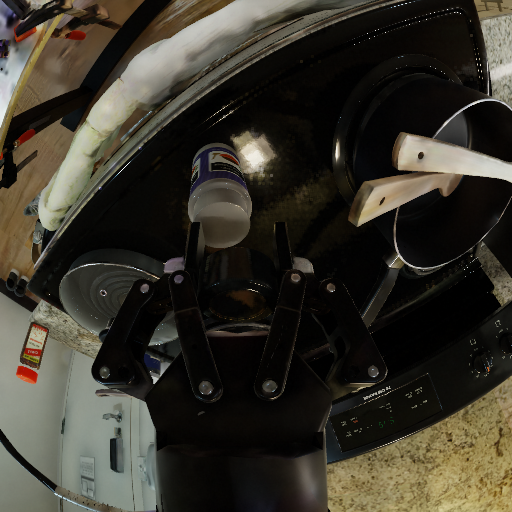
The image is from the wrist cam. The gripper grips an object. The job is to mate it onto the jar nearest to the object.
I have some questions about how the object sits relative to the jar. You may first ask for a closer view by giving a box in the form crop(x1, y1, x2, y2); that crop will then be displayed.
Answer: crop(180, 140, 350, 310)
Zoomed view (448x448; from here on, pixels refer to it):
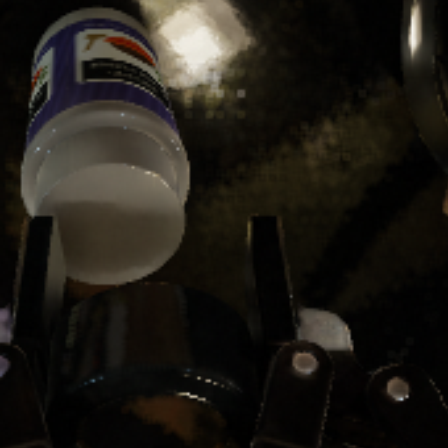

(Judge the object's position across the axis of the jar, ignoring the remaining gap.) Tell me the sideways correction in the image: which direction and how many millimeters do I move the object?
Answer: Left, 6.1 mm

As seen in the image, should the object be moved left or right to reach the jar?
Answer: Left

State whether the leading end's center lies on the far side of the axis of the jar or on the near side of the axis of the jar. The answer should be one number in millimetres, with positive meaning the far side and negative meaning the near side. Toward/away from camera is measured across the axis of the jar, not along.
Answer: +7.6

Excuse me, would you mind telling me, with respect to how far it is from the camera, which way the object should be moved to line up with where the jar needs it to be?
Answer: Nearer the camera

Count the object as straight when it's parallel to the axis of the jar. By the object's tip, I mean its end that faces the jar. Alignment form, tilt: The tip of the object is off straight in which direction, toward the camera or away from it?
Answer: The tip is off straight by 3° toward the camera.
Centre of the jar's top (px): (109, 228)
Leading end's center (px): (151, 353)
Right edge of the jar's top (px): (185, 219)
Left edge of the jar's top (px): (34, 238)
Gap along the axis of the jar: 37.0 mm
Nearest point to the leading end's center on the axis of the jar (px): (120, 333)
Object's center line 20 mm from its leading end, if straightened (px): (163, 425)
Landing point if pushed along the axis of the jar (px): (136, 248)
